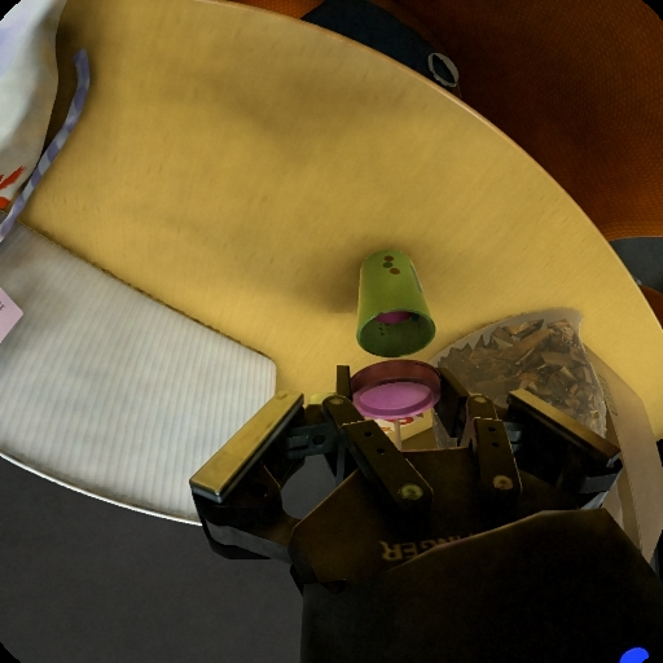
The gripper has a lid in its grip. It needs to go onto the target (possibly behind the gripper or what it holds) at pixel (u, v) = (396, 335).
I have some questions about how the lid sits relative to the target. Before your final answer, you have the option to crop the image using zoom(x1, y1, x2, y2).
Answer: zoom(320, 290, 490, 460)
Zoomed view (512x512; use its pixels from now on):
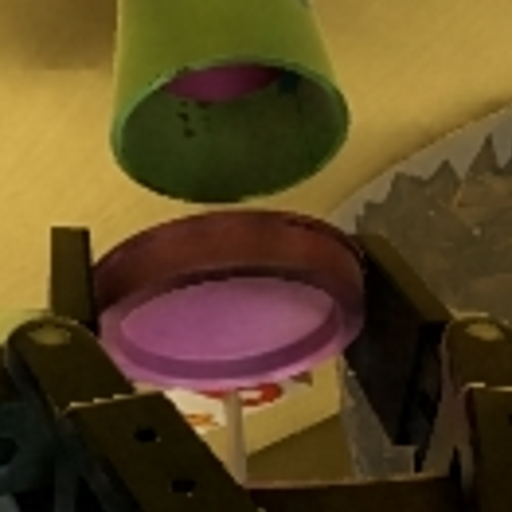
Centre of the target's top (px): (231,138)
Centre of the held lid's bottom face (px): (224,287)
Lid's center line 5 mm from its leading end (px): (227,313)
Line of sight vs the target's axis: 53°
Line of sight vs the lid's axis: 61°
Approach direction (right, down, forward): [0.02, -0.79, 0.62]
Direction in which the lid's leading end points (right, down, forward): [0.01, -0.77, 0.63]
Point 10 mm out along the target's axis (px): (236,182)
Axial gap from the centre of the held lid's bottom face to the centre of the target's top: 28.0 mm
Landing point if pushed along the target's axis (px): (211,156)
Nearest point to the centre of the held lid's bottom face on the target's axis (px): (247,271)
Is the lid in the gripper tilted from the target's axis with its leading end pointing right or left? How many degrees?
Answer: Left, 1°
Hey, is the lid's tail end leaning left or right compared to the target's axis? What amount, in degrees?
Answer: Right, 1°
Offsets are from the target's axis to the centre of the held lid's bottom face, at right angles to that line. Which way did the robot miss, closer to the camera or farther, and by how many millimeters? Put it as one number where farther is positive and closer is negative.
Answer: +5.0 mm
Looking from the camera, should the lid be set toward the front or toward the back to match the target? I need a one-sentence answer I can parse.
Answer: It should be set toward the front.
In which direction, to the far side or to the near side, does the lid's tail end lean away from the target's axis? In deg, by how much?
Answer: Near side, 1°
